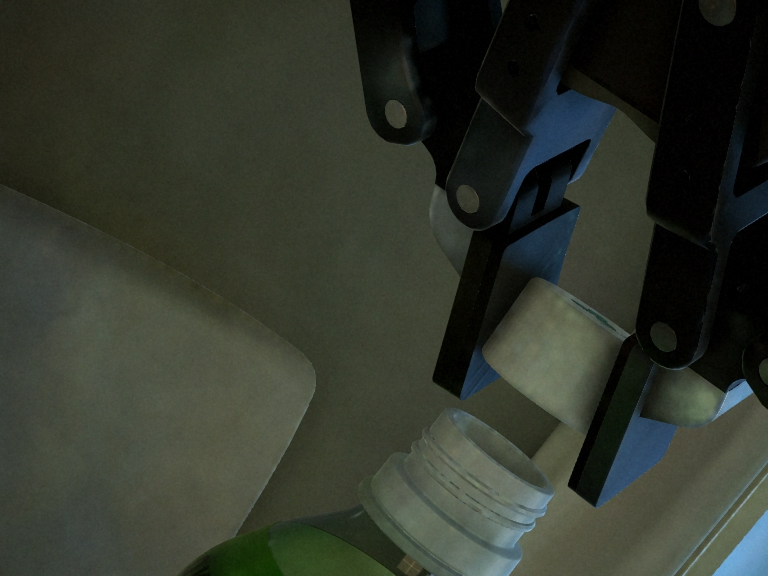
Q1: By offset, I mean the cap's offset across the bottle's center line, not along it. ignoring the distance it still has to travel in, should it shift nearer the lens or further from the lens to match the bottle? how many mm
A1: nearer the lens, 2.0 mm
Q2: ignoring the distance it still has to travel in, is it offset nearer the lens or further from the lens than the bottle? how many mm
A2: further from the lens, 2.0 mm
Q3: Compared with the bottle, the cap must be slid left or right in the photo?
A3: Left
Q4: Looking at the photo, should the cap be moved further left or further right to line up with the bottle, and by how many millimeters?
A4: Further left, 1.0 mm
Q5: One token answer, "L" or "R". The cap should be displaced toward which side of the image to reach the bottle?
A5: L
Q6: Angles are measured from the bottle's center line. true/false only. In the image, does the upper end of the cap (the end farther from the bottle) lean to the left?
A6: true
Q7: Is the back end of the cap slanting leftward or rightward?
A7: It slants leftward.
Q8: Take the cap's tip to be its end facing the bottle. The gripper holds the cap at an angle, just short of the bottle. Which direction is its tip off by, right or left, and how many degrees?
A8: Right, 3.1 degrees
